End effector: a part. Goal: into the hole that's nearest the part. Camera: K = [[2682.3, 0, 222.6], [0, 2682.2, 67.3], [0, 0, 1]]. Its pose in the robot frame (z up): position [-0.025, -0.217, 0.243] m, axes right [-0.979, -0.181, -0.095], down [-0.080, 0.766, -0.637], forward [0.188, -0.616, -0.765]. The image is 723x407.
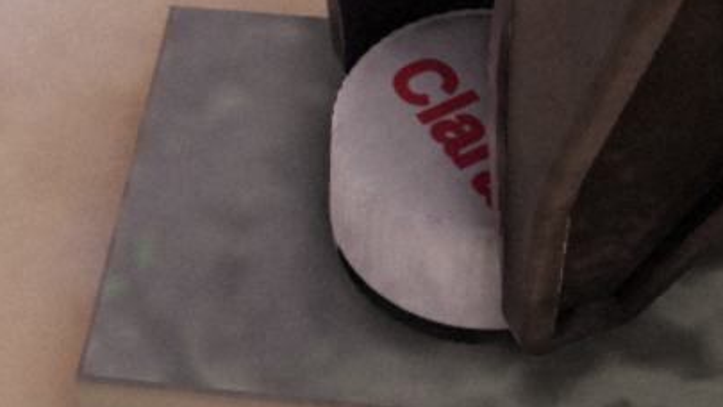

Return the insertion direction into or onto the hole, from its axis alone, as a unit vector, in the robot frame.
[0.00, 0.00, -1.00]
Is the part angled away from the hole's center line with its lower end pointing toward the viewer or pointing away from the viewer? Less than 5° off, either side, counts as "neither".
neither
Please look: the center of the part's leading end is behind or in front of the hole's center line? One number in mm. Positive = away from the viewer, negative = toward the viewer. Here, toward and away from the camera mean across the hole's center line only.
-0.1
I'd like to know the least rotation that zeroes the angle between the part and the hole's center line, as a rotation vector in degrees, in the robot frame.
[-3, 3, 0]
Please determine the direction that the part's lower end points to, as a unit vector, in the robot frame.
[0.06, 0.05, -1.00]
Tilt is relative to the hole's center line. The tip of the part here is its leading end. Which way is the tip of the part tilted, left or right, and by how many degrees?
Left, 4 degrees
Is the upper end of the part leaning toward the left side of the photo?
No
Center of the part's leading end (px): (484, 204)
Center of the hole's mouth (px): (489, 213)
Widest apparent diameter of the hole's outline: 315 px
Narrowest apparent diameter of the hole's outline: 252 px
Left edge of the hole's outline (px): (331, 217)
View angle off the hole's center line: 37°
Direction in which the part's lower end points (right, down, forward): [0.03, 0.67, 0.74]
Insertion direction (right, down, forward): [0.09, 0.64, 0.76]
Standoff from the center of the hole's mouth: 1.8 mm
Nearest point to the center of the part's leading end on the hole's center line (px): (488, 203)
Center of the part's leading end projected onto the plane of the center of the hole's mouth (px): (484, 214)
